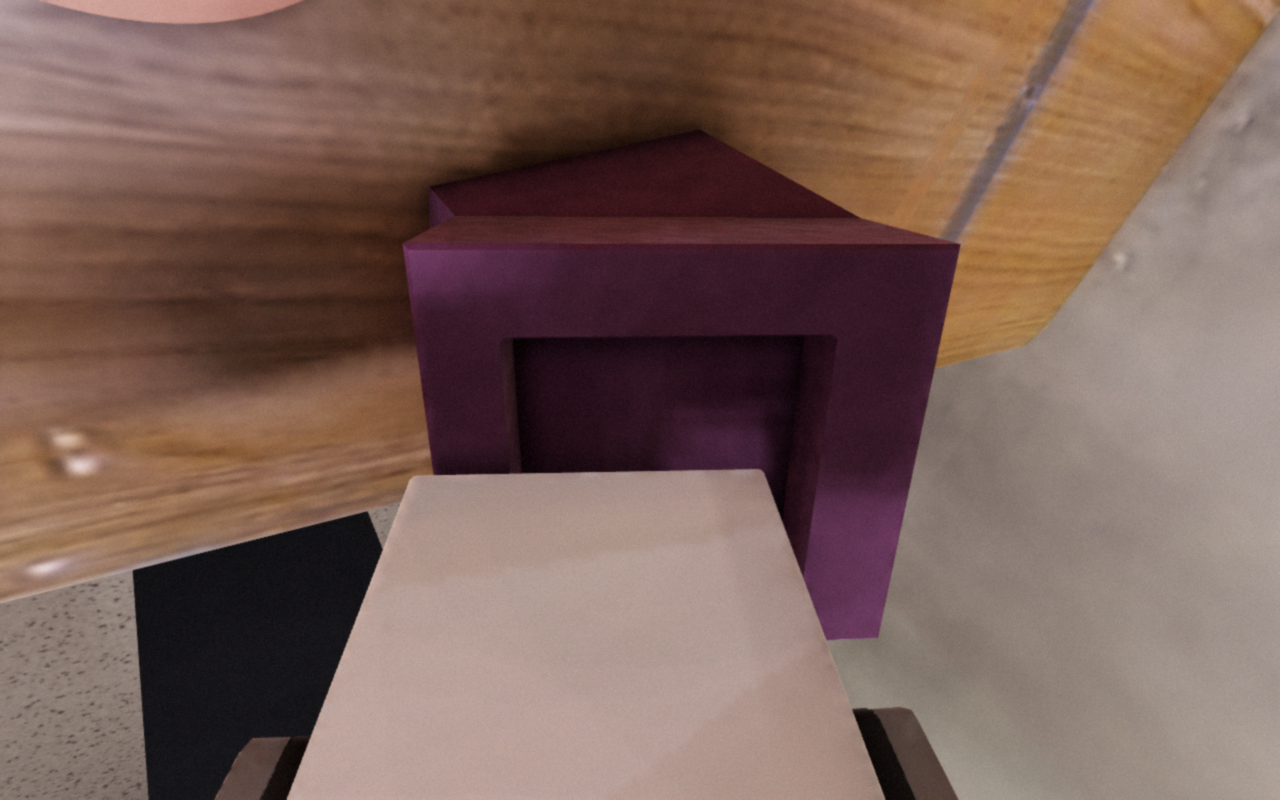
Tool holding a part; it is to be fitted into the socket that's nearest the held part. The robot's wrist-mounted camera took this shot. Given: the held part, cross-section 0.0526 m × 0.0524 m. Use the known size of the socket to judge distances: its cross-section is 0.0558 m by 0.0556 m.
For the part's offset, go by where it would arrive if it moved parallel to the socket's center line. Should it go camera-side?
Yes.

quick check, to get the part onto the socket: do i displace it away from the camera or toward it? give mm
toward the camera, 12.4 mm

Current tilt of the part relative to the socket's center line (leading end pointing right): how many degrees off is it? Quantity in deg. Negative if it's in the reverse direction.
1.4

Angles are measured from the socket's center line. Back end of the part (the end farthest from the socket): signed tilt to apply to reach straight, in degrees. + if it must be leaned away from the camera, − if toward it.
-10.1°
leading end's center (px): [592, 588]
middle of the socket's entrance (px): [667, 485]
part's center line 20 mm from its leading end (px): [592, 699]
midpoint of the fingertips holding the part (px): [593, 739]
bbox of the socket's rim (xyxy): [499, 334, 838, 613]
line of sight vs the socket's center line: 31.3°
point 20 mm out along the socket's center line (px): [682, 553]
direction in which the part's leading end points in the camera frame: [-0.07, -0.54, 0.84]
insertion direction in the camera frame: [-0.08, -0.38, 0.92]
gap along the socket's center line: 10.4 mm
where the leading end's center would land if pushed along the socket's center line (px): [592, 551]
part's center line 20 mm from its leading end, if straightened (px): [593, 683]
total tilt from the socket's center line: 10.2°
